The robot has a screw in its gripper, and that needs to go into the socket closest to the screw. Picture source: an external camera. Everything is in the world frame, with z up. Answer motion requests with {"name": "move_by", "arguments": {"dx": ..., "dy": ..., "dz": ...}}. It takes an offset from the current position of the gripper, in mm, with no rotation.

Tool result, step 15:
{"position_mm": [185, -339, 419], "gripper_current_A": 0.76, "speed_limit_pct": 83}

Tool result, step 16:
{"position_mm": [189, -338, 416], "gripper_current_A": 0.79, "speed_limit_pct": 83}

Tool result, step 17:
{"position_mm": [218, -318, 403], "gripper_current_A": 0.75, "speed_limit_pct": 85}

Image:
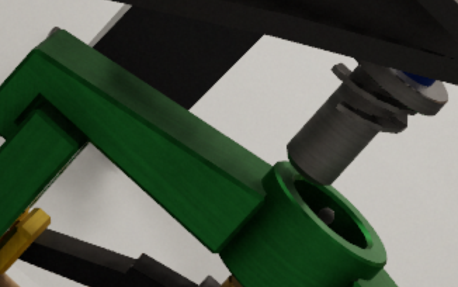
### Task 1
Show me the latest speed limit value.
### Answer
85%
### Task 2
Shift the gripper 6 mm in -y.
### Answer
{"name": "move_by", "arguments": {"dx": 0, "dy": -6, "dz": 0}}
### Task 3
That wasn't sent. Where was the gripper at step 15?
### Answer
[185, -339, 419]
